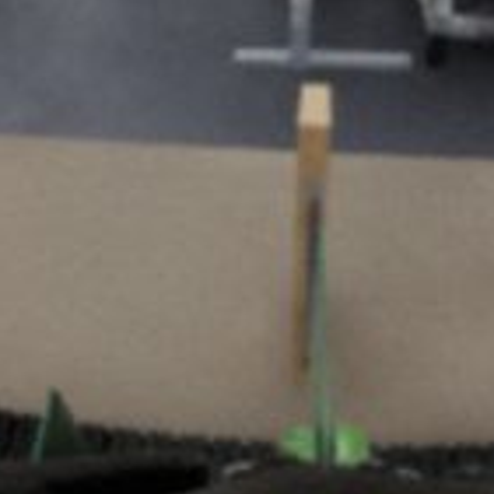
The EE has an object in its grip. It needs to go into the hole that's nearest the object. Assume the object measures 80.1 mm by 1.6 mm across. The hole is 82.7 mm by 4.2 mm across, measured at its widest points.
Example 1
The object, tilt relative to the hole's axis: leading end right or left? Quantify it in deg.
0.6° left
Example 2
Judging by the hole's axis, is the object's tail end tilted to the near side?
Yes
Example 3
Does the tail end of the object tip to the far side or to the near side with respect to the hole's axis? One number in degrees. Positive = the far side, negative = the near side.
-3.8
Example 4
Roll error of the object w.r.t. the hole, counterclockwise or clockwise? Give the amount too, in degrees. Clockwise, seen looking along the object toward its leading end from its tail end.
1.7° clockwise
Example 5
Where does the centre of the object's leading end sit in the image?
[315, 316]
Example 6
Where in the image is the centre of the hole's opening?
[311, 283]
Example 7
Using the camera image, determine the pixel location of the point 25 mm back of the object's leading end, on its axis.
[315, 354]
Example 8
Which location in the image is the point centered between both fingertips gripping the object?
[322, 467]
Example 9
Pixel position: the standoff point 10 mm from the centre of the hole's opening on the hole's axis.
[310, 298]
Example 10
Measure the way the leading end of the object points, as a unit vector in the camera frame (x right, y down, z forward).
[-0.01, -0.29, 0.96]
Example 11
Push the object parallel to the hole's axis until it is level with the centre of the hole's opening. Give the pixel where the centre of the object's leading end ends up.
[316, 282]
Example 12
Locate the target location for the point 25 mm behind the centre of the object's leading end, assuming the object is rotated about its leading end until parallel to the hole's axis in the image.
[314, 358]
